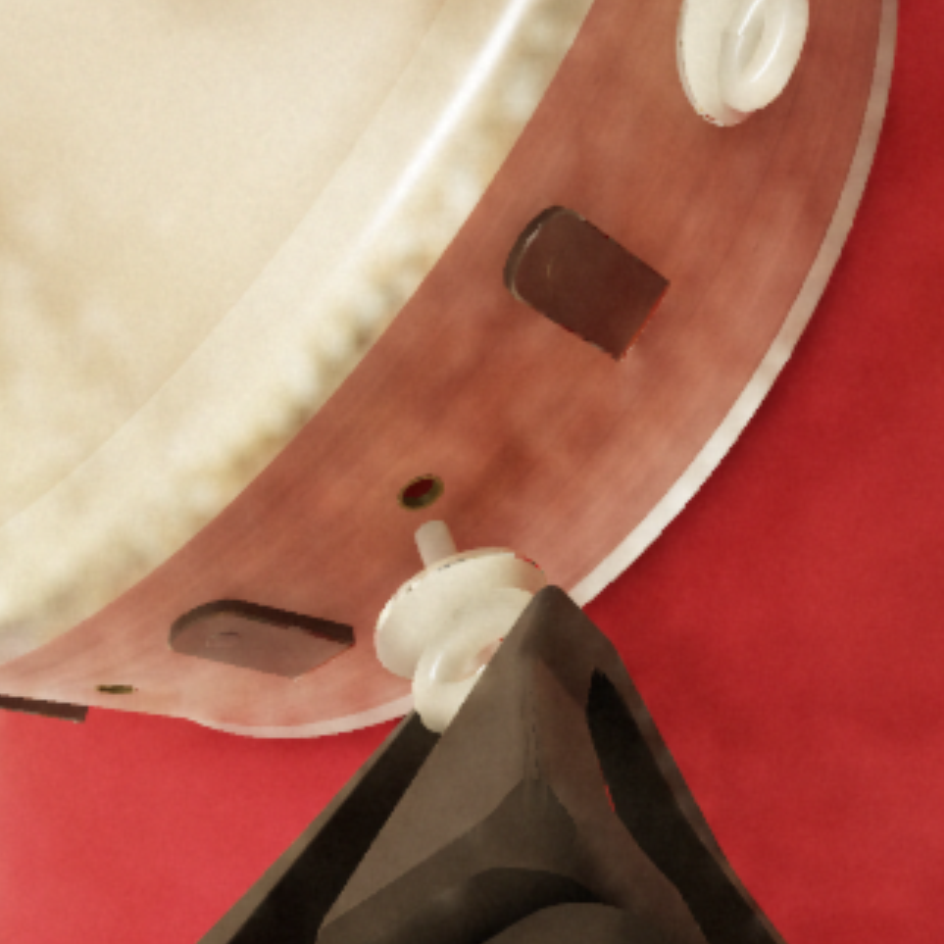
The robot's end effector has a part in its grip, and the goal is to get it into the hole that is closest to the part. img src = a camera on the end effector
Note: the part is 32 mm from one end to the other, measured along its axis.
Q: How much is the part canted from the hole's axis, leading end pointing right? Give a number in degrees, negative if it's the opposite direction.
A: 1

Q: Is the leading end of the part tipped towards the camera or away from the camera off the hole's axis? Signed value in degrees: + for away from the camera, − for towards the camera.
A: 4

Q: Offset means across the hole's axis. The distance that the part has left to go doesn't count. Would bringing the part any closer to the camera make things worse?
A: No

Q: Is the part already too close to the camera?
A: No
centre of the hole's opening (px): (421, 494)
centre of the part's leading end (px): (431, 532)
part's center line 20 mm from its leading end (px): (472, 639)
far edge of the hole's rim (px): (425, 505)
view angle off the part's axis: 52 degrees
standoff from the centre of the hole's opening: 2.8 mm
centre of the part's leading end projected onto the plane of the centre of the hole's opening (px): (425, 519)
